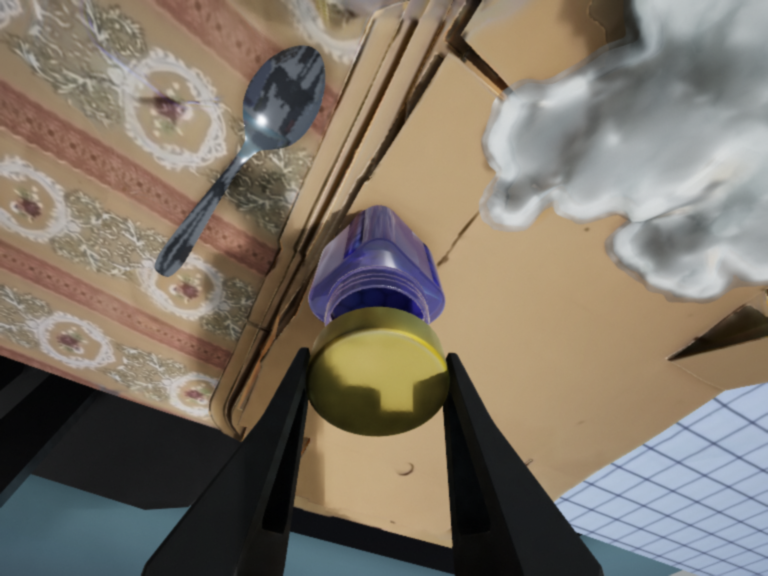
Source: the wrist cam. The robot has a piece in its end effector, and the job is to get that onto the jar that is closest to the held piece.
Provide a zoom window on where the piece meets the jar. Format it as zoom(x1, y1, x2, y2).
zoom(230, 240, 450, 460)
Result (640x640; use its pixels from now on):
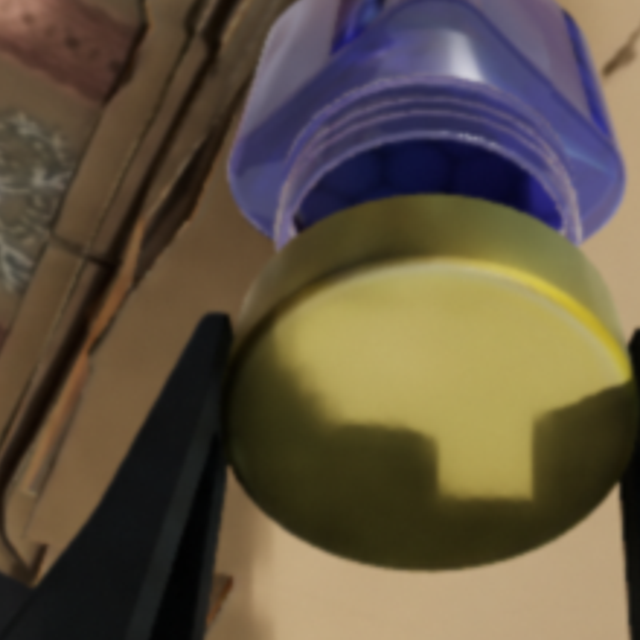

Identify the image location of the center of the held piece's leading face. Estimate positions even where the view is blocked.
[429, 356]

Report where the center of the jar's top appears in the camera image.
[427, 259]

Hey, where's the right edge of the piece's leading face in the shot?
[621, 356]

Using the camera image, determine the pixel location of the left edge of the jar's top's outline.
[275, 259]

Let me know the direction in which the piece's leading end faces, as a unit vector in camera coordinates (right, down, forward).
[-0.02, -0.48, 0.88]

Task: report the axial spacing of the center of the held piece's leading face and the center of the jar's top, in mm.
25.8

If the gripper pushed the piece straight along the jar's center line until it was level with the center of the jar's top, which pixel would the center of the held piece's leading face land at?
[429, 249]

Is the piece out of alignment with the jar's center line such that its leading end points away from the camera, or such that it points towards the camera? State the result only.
Away

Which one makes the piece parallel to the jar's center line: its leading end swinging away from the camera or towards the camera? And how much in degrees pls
3° towards

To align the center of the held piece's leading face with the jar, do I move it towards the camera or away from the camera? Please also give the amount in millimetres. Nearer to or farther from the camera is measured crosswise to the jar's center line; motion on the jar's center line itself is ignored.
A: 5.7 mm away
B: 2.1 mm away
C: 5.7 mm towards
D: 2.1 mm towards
B

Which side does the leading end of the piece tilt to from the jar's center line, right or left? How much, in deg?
0°

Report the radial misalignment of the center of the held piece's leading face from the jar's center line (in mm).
2.2

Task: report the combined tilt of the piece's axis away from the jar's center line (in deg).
3
